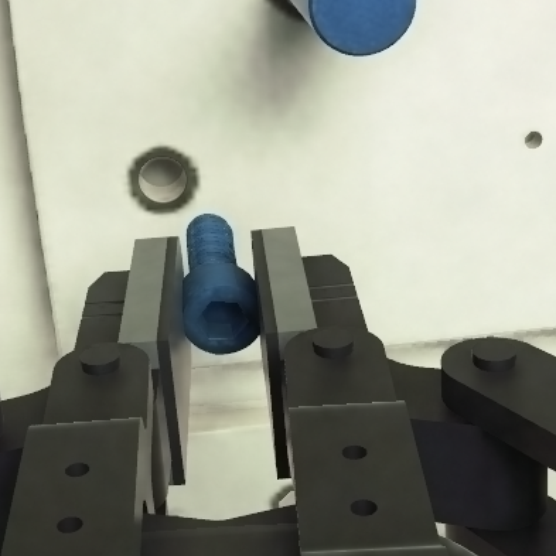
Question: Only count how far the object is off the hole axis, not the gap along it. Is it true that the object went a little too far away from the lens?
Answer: Yes
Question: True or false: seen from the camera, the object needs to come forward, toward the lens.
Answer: True
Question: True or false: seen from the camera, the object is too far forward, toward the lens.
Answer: False
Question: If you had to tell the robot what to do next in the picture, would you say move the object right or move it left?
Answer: I'd say move it left.
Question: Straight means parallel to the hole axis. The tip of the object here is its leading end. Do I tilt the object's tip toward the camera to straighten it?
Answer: No.
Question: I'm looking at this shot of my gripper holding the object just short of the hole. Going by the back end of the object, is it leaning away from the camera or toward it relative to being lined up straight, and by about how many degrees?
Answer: Away from the camera, 7°
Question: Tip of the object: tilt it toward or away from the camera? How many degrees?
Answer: Away, 7°
